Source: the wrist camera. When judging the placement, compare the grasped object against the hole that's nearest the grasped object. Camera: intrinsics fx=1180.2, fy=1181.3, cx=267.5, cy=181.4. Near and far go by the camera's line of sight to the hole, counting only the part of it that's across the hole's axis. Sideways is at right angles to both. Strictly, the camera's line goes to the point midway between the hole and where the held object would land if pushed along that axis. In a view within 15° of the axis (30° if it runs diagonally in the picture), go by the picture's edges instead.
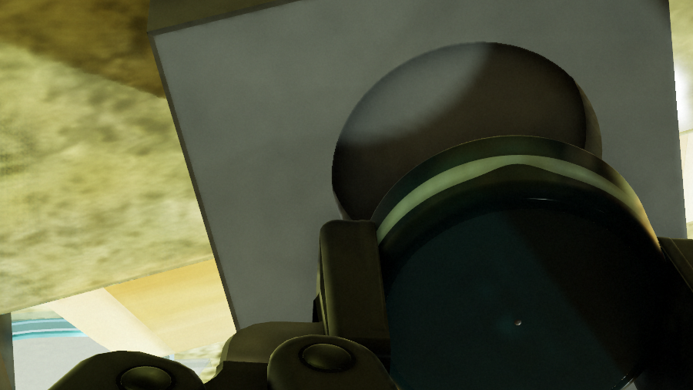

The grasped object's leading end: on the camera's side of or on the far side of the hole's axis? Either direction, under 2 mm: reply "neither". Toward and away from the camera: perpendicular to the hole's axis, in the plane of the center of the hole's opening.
neither
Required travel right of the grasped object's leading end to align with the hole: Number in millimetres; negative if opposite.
0
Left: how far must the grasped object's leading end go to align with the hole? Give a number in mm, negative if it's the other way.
0
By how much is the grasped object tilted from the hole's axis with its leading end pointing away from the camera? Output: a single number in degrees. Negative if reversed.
-1
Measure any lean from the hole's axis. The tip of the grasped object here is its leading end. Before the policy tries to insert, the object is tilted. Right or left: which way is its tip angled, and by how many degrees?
Right, 7 degrees
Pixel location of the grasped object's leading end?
[503, 259]
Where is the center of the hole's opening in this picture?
[467, 170]
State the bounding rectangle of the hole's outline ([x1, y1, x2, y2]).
[332, 42, 601, 284]
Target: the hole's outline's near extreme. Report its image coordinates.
[415, 56]
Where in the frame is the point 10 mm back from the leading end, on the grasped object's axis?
[513, 301]
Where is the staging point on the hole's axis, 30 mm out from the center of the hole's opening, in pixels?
[510, 265]
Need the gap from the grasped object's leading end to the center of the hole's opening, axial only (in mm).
29
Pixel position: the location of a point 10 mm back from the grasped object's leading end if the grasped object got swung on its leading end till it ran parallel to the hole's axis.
[521, 297]
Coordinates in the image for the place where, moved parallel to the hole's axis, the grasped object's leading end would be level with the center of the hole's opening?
[463, 167]
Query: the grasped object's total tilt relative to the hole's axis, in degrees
7
